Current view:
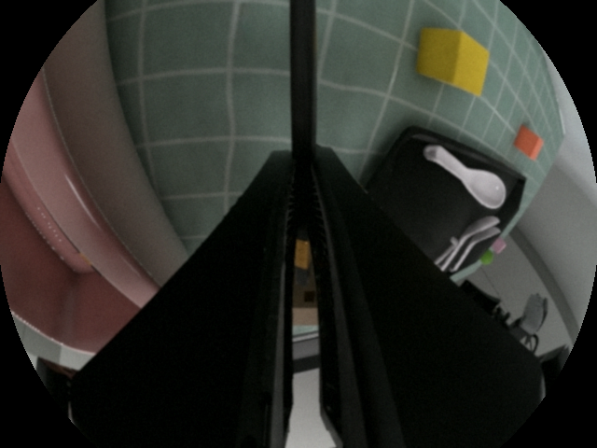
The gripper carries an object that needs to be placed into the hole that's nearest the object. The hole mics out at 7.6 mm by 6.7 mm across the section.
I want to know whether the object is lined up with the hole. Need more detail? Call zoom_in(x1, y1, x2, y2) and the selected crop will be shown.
zoom_in(240, 230, 340, 330)
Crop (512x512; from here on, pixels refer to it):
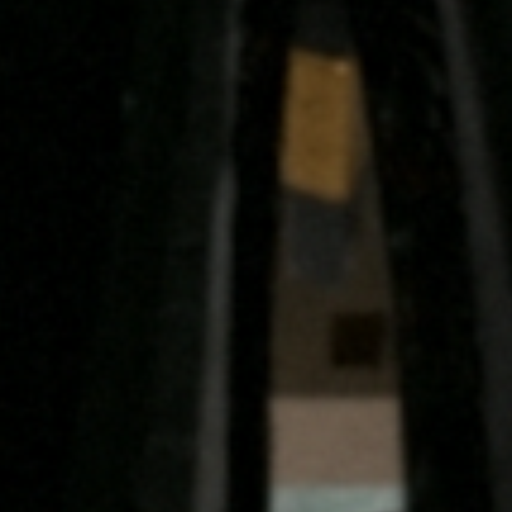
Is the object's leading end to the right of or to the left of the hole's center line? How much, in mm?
Left, 4 mm
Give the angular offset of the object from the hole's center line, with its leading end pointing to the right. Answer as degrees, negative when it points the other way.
0.2
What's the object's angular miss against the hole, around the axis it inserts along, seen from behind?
20.6 degrees clockwise
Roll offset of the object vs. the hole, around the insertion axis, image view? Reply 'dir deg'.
cw 20.6
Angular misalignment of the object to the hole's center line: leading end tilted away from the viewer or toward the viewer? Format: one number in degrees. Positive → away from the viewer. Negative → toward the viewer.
1.7
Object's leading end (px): [326, 260]
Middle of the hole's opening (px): [358, 341]
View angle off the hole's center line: 25.0 degrees
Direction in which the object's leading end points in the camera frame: [0.01, 0.69, 0.73]
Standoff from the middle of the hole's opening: 18 mm
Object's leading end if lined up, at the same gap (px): [365, 262]
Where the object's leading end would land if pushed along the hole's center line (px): [324, 339]
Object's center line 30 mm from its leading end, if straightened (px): [330, 67]
